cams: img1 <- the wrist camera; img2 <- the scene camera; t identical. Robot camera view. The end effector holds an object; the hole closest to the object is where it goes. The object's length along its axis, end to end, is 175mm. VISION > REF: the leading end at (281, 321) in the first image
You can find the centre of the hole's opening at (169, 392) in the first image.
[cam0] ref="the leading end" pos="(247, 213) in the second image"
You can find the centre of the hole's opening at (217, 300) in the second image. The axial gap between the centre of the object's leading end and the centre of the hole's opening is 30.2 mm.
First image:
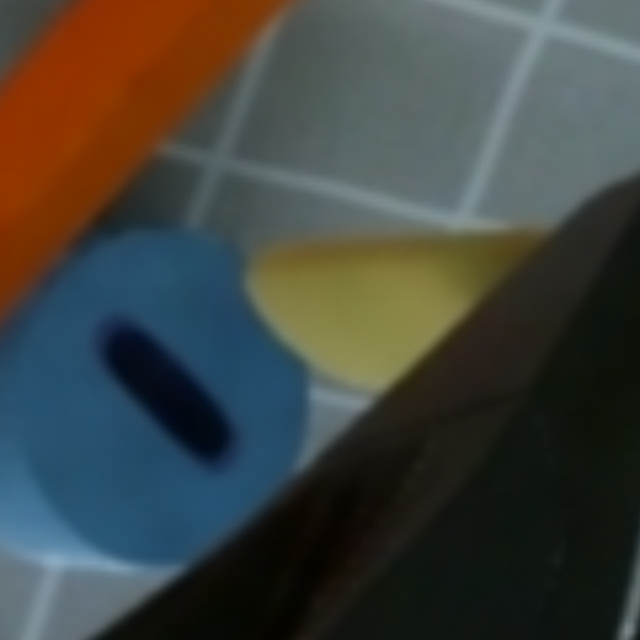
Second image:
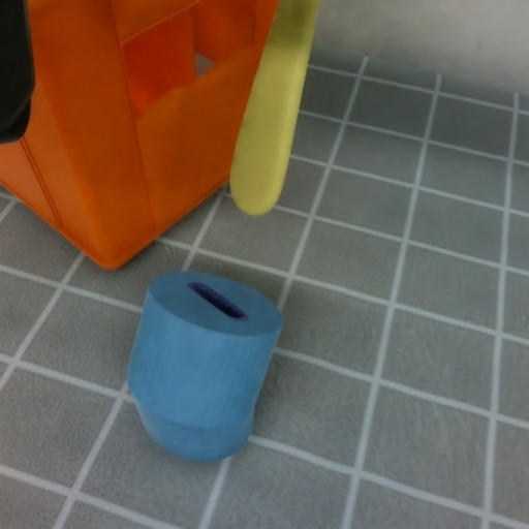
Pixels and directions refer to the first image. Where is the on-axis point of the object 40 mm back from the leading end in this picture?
(446, 299)
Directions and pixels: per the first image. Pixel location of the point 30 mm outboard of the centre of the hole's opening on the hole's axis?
(274, 378)
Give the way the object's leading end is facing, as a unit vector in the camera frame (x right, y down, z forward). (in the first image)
[-0.44, 0.28, 0.86]
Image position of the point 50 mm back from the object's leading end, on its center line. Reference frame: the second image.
(285, 56)
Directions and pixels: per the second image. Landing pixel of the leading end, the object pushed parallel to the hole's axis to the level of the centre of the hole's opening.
(223, 294)
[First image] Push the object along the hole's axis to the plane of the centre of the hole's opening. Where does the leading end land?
(176, 341)
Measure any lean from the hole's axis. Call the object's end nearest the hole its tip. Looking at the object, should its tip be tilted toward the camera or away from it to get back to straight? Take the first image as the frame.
toward
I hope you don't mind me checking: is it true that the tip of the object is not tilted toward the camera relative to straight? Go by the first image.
Yes
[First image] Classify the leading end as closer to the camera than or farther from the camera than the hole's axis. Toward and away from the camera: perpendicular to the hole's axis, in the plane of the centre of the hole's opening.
farther
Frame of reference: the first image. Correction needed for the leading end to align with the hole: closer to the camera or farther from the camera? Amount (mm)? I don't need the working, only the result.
closer, 2.2 mm
